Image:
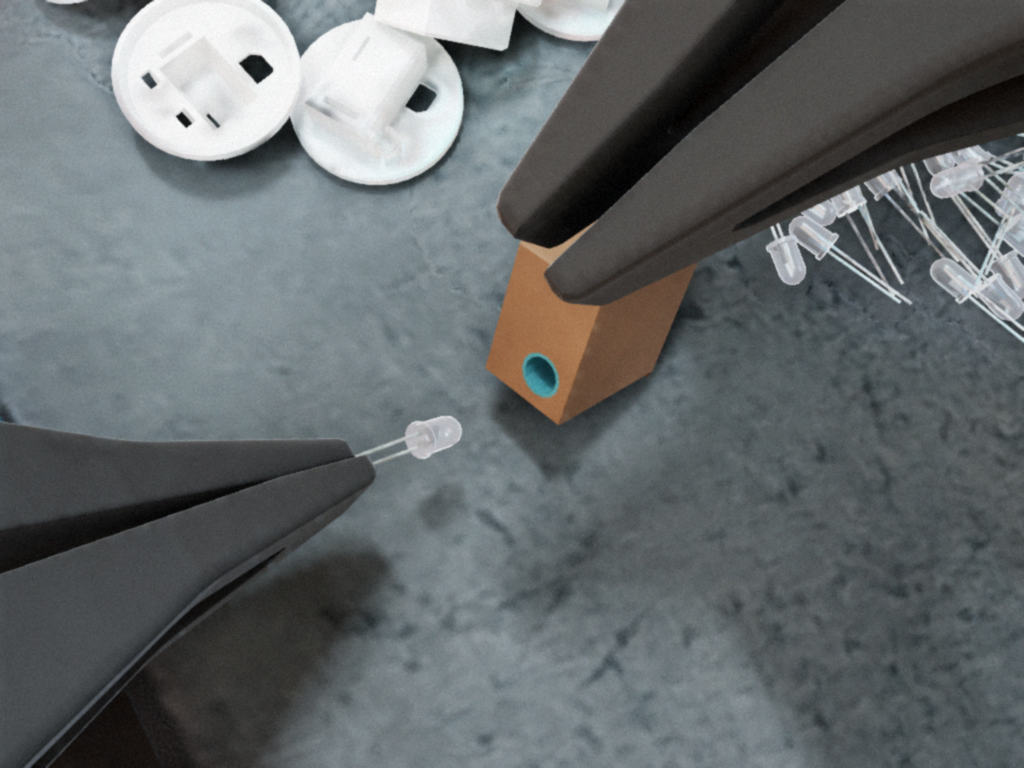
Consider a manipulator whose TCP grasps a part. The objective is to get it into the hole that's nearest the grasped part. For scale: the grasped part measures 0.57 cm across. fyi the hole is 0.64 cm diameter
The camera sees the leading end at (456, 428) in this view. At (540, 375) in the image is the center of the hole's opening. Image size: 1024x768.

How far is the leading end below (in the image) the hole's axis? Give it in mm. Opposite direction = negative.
1.3
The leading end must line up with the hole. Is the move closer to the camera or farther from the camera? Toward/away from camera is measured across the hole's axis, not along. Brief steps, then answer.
Leading end at (456, 428), hole at (540, 375)
Gap along the axis ≈ 12.4 mm
Pushed straight in, it lands at (508, 400)
Its miss has a component of 40.0 px farther from the camera
Scale that way ≈ 4.17 px/mm
Offset = 40.0 / 4.17 = 9.6 mm
Answer: Closer
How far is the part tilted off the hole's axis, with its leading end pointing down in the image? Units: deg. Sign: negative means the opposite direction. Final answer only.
7
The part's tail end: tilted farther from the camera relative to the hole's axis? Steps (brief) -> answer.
Leading end at (456, 428)
10 mm back along its center line: (411, 442)
If it were straight, that would be at (409, 452)
The difference has a component of 5.1 px closer to the camera
At about 3.84 px/mm, that's 5.1 / 3.84 = 1.3 mm
Its tail end leans asin(1.3 / 10) = 7° that way, so its leading end points farther from the camera
Answer: No
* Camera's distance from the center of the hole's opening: 14.7 cm
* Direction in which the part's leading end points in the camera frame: [0.63, -0.19, 0.76]
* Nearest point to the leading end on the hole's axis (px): (487, 402)
